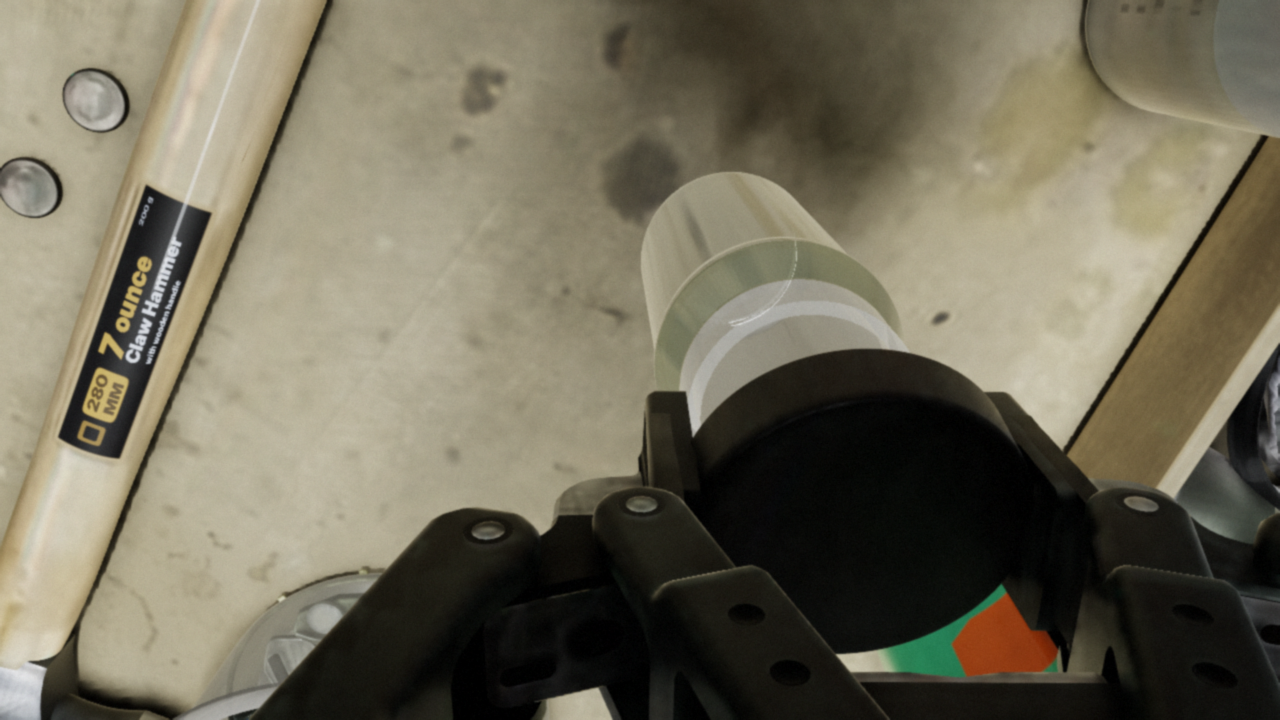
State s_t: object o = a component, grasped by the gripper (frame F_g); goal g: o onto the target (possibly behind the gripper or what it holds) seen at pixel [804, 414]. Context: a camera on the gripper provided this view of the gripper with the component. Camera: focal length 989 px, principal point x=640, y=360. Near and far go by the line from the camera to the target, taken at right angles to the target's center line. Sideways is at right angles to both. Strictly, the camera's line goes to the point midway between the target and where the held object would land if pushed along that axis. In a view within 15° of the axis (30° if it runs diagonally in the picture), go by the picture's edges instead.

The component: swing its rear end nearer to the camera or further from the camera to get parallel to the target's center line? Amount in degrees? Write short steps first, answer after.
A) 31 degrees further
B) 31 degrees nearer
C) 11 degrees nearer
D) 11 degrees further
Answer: Leading end at x=842, y=486
10 mm back along its center line: x=856, y=533
If it were straight, that would be at x=859, y=520
The difference has a component of 11.7 px further from the camera
At about 6.06 px/mm, that's 11.7 / 6.06 = 1.9 mm
Its rear end leans asin(1.9 / 10) = 11° that way, so its leading end points nearer to the camera
Final answer: C
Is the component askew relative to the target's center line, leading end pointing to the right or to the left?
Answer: Right
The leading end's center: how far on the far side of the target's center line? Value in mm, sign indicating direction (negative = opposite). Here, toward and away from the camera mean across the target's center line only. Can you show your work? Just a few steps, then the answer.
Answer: Leading end at x=842, y=486, target at x=804, y=414
Gap along the axis ≈ 20.9 mm
Pushed straight on, it lands at x=812, y=427
Its miss has a component of 15.4 px further from the camera
Scale that way ≈ 5.29 px/mm
Offset = 15.4 / 5.29 = 2.9 mm
Final answer: +2.9
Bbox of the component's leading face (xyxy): [676, 347, 1010, 601]
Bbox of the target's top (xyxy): [685, 300, 922, 518]
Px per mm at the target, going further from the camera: 5.3
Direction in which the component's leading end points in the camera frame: [-0.03, -0.56, 0.83]
